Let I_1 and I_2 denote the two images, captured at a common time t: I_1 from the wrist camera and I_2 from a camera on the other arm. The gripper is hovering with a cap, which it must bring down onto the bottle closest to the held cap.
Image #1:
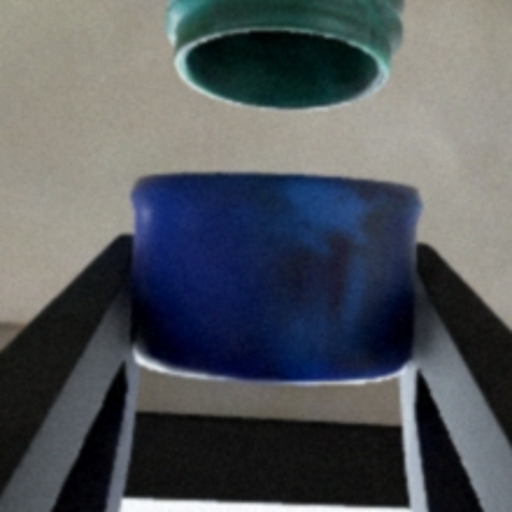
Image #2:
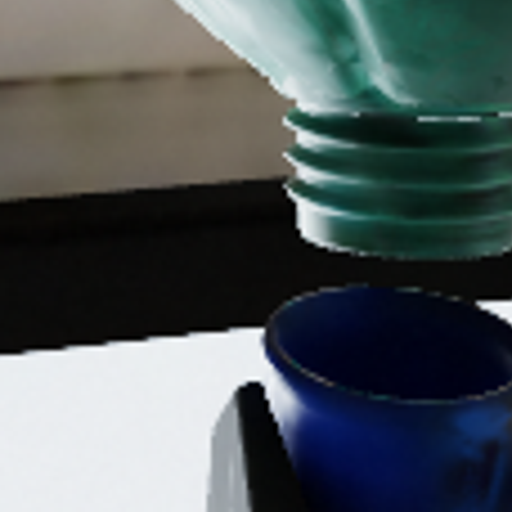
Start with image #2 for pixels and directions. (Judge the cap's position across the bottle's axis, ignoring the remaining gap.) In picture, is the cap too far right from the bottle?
No

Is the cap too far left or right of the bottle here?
left

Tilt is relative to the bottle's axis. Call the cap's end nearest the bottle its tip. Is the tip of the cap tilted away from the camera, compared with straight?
No

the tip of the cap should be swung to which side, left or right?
left

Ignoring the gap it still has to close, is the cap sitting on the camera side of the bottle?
No

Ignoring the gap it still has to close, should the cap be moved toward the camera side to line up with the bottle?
Yes
